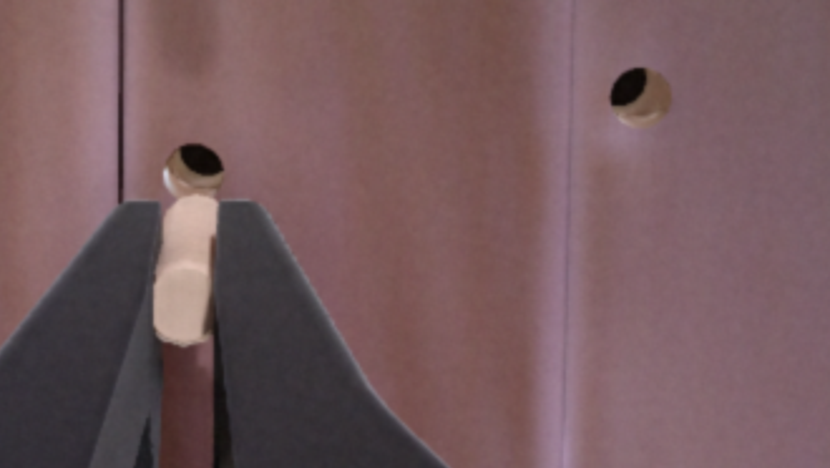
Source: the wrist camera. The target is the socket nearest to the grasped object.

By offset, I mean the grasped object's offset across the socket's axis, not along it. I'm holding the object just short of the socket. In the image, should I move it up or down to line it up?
up
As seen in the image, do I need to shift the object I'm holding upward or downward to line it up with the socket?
upward
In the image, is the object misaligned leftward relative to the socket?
No
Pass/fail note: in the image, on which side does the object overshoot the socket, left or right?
Right
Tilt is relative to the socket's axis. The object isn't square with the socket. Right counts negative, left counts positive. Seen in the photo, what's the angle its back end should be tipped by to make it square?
4°
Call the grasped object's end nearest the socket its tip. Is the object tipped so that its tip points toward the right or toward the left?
Its tip points toward the left.
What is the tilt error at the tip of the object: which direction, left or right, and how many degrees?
Left, 4°
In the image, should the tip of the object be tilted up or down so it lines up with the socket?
up
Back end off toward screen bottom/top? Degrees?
Toward screen top, 4°
